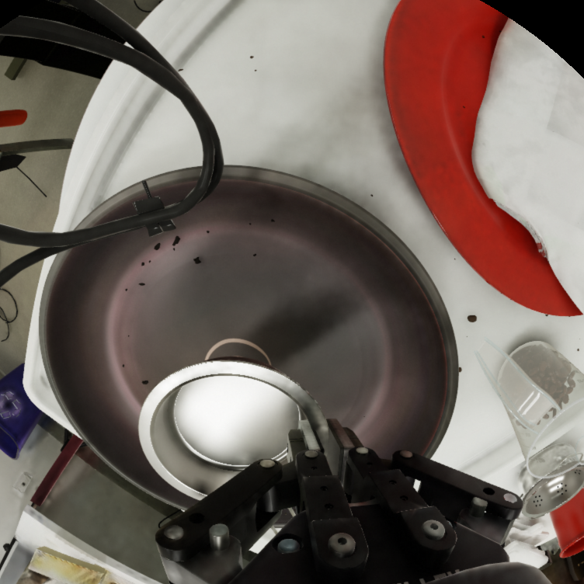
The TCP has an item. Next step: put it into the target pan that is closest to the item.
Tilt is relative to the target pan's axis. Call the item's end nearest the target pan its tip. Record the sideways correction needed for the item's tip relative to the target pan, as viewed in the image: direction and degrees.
Right, 5°

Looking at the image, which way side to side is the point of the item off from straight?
Left

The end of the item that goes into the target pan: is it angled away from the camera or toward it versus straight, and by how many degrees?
Away from the camera, 9°

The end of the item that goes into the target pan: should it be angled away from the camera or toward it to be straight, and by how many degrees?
Toward the camera, 9°

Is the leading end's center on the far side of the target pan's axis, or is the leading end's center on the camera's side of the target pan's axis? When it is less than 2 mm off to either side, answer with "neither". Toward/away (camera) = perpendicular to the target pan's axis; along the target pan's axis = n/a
camera's side

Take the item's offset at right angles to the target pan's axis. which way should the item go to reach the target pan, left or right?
left

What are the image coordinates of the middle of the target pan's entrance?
(221, 419)

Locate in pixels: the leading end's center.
(236, 420)

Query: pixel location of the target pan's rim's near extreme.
(303, 191)

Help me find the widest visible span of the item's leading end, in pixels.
139 px

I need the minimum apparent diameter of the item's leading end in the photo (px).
111 px

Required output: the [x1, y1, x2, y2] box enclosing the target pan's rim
[43, 178, 448, 526]

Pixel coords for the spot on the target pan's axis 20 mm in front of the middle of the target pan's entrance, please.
(213, 441)

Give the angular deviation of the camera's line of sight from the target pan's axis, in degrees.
47°

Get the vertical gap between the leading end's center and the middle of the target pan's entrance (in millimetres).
19.6 mm

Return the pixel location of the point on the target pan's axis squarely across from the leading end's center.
(214, 440)

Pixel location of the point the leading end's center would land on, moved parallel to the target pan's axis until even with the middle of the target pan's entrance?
(242, 398)

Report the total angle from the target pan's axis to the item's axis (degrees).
10°
